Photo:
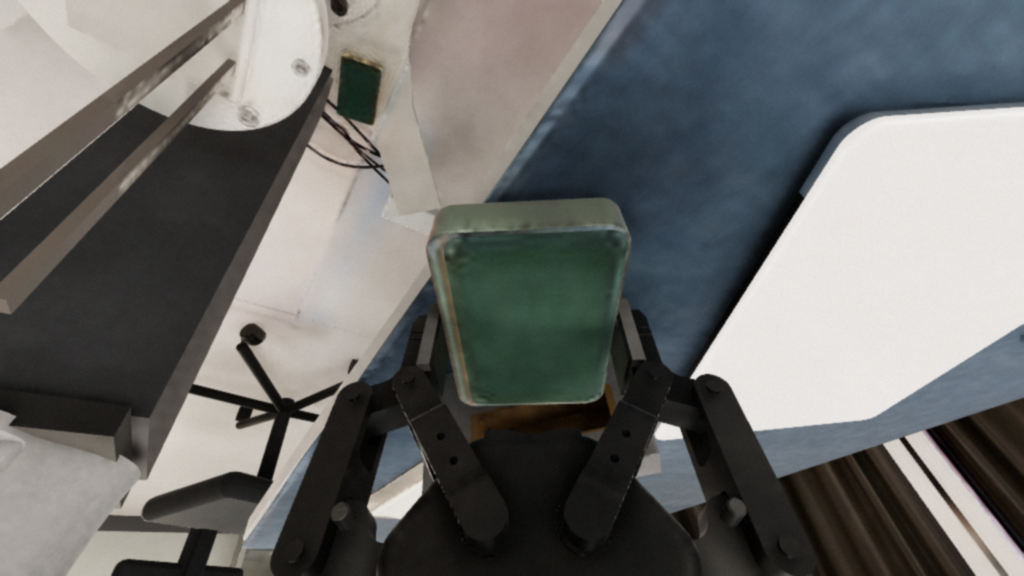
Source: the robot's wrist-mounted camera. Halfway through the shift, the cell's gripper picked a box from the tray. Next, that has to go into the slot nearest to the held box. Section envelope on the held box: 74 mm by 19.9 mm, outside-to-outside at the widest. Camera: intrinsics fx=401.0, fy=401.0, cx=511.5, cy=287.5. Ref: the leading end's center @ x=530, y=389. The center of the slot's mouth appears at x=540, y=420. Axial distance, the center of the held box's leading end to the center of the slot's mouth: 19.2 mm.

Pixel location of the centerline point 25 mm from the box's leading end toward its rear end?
x=529, y=360
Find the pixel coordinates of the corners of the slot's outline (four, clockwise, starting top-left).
x=476, y=415, x=603, y=386, x=613, y=425, x=478, y=453
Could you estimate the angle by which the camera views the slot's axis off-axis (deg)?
25
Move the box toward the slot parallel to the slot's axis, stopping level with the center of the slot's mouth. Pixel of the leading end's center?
x=539, y=403
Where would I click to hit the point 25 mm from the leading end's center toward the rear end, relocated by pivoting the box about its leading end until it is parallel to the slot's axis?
x=516, y=367
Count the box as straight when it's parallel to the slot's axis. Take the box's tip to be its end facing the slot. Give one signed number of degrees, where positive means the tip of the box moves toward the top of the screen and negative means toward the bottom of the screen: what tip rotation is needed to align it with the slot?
9
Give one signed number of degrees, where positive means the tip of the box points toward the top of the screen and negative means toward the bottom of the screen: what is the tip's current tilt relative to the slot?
-9
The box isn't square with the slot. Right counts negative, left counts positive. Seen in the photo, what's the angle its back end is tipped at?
-15°
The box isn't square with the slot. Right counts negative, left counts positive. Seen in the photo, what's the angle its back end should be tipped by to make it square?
15°
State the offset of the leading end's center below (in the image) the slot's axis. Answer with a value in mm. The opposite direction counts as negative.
-9.8
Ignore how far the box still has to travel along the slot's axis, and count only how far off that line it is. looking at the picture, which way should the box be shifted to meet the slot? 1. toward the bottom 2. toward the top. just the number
1
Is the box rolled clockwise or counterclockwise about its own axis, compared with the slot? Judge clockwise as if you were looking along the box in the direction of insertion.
Clockwise
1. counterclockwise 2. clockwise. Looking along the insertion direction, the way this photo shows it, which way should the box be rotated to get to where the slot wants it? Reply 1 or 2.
1
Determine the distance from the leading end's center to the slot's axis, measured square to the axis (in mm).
9.8
